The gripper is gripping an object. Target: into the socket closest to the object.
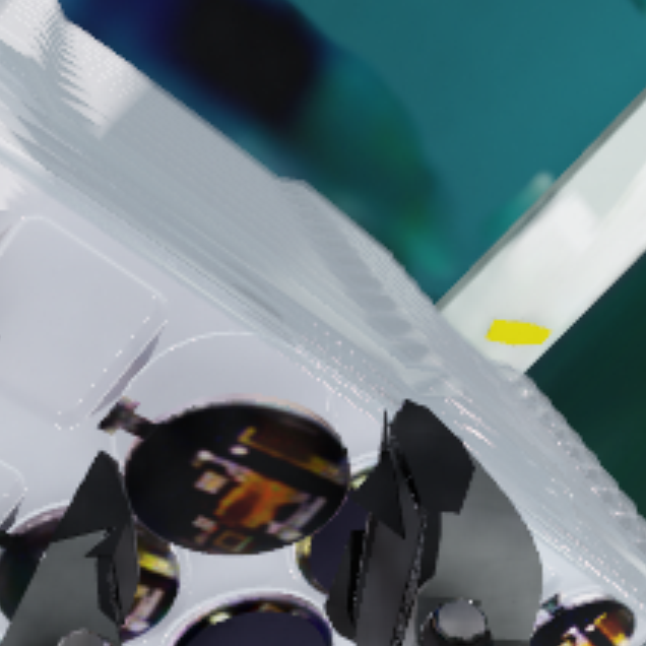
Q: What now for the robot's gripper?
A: Swing the object's back end 10 degrees right and 9 degrees towards the camera, pivoting on its leading end. Then slide it straight in.
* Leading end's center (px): (236, 475)
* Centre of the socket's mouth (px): (225, 436)
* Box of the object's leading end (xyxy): [122, 391, 349, 545]
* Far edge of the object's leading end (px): (258, 543)
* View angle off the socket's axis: 35 degrees
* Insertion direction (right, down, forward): [-0.13, -0.53, 0.84]
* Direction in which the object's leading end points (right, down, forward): [-0.01, -0.69, 0.72]
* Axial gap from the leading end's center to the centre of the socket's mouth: 14.9 mm
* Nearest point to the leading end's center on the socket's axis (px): (237, 477)
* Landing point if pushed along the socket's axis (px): (224, 435)
